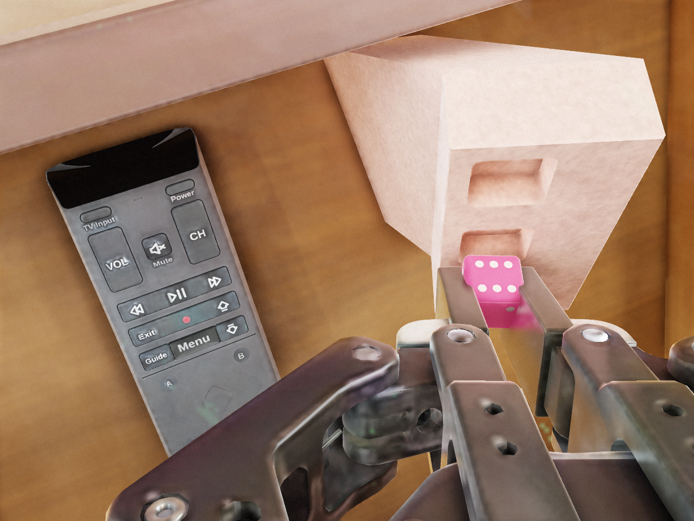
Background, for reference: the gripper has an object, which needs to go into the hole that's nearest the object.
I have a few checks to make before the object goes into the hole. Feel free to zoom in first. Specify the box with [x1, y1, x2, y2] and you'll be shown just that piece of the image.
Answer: [410, 210, 580, 380]
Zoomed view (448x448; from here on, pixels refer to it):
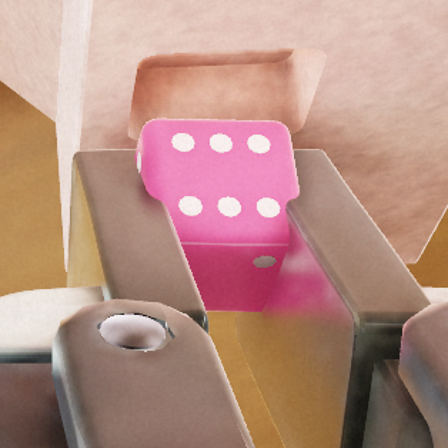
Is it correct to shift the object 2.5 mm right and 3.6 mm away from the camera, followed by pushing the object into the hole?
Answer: No. That move goes the wrong way. Swing the object's rear end 8° away from the camera, pivoting on its leading end. Twist it 5° counterclockwise, as seen from its rear end. Shift the object 2.5 mm right and 3.6 mm towards the camera. Then slide it straight in.
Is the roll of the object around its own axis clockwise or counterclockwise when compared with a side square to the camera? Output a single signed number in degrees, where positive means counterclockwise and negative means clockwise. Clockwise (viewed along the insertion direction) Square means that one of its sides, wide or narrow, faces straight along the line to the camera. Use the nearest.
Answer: -15
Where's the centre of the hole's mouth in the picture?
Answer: [222, 97]
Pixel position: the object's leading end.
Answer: [202, 154]
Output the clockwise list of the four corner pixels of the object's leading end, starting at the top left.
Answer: [142, 110], [291, 114], [259, 195], [120, 192]
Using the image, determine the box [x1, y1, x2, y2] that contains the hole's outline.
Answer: [125, 47, 330, 141]
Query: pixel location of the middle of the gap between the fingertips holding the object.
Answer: [190, 236]
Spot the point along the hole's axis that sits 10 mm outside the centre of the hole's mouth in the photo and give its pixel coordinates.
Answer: [234, 190]
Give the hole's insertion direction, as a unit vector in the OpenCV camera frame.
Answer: [0.01, -0.88, 0.47]
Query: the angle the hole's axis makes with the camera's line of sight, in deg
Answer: 62°
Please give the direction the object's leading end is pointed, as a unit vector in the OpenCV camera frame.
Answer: [0.02, -0.81, 0.58]
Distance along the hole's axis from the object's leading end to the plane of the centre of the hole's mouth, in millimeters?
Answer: 4.2 mm
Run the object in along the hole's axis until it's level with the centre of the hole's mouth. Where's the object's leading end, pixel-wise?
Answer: [198, 117]
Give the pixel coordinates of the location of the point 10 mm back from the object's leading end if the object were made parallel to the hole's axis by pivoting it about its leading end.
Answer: [213, 249]
